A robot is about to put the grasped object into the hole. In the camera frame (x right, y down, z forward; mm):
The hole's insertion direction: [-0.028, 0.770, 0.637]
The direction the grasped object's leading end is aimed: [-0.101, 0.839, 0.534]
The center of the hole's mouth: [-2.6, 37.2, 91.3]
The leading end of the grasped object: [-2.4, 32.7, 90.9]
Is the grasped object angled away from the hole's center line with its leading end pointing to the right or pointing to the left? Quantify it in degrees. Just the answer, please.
Left, 4.2°
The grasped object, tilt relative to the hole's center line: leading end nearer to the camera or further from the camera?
Nearer
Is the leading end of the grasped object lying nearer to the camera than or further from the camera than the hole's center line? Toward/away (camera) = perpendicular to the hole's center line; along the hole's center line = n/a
Further
